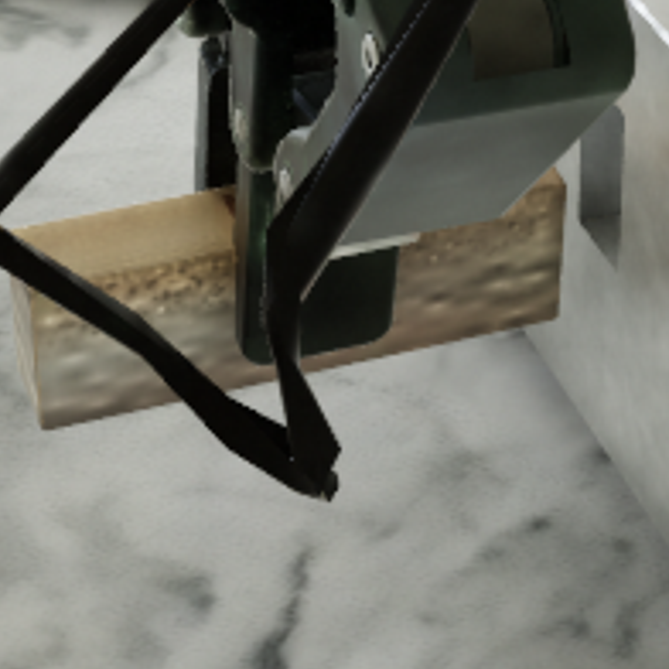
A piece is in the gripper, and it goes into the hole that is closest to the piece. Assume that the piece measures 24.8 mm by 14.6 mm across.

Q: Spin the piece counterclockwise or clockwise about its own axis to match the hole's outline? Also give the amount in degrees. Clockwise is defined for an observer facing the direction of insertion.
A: Counterclockwise, 8°
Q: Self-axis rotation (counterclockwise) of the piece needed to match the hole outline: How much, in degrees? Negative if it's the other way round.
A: 8
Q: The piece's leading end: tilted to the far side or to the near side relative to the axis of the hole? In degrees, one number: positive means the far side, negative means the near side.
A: -1
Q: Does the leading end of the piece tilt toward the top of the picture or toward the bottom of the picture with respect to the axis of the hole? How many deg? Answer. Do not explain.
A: Up, 1°
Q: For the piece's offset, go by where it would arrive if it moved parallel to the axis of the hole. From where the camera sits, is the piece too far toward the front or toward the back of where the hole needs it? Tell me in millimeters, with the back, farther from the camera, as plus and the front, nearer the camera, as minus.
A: +5.5 mm
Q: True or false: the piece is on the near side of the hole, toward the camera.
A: False
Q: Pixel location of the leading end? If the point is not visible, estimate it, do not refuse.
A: (546, 223)
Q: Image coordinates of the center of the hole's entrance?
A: (600, 169)
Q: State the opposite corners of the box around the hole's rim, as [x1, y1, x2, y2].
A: [577, 63, 624, 274]
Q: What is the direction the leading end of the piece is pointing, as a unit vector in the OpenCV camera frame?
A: [0.93, -0.19, 0.32]
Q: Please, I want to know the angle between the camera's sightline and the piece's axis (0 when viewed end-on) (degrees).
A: 72°
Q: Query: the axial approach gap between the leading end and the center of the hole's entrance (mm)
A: 7.5 mm
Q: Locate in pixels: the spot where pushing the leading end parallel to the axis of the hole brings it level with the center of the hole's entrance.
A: (595, 214)
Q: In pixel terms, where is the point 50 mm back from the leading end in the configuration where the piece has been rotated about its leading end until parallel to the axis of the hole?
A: (202, 285)
